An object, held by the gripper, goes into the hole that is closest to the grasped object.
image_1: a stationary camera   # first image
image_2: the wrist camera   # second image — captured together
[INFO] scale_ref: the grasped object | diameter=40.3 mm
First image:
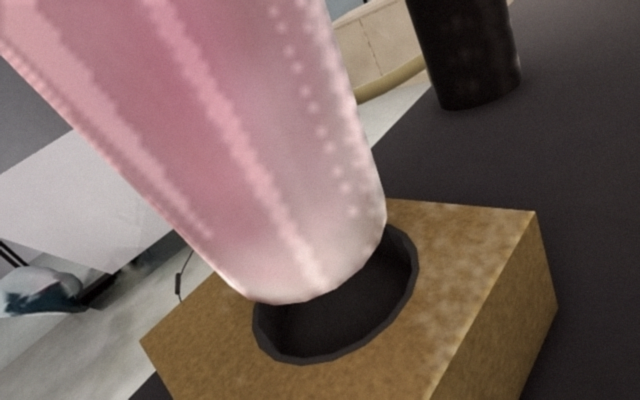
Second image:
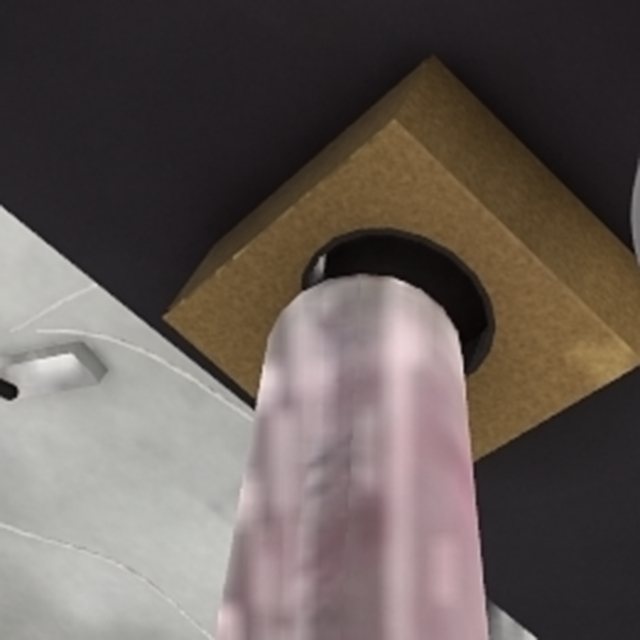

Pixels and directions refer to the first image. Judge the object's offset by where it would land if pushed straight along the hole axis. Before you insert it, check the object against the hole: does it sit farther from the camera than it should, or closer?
Farther

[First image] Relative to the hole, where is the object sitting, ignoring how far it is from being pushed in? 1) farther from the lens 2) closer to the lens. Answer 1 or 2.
1

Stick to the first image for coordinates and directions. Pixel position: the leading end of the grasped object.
(299, 222)

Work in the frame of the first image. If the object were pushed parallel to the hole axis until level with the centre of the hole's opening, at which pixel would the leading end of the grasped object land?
(331, 274)

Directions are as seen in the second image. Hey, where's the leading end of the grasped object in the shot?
(364, 359)

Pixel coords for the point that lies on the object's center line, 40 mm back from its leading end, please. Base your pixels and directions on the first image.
(204, 62)

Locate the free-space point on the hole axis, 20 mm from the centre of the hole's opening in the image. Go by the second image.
(370, 370)

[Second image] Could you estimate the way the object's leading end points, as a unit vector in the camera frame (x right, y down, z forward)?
[-0.02, -0.40, 0.92]

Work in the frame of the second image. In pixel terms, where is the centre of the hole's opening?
(396, 312)

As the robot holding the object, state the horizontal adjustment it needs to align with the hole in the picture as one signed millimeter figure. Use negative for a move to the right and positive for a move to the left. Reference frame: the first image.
+1.1 mm

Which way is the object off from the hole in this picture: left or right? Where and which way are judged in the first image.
right

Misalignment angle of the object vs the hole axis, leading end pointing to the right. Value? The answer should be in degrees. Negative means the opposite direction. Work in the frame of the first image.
-1

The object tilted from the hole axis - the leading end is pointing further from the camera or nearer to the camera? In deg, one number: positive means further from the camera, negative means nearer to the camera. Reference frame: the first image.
17

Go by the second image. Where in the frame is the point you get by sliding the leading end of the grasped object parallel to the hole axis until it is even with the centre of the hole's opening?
(387, 309)

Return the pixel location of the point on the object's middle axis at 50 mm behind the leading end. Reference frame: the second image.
(357, 523)

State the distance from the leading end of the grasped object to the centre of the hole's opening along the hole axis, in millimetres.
17.4 mm

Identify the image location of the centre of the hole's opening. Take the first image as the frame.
(330, 280)

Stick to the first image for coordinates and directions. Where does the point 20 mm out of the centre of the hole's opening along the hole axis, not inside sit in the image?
(291, 219)

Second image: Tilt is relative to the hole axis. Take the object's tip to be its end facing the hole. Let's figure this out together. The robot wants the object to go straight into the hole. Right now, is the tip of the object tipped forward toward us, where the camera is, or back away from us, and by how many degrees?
Back away from us, 12 degrees.

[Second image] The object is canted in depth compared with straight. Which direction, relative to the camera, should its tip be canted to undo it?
Toward the camera
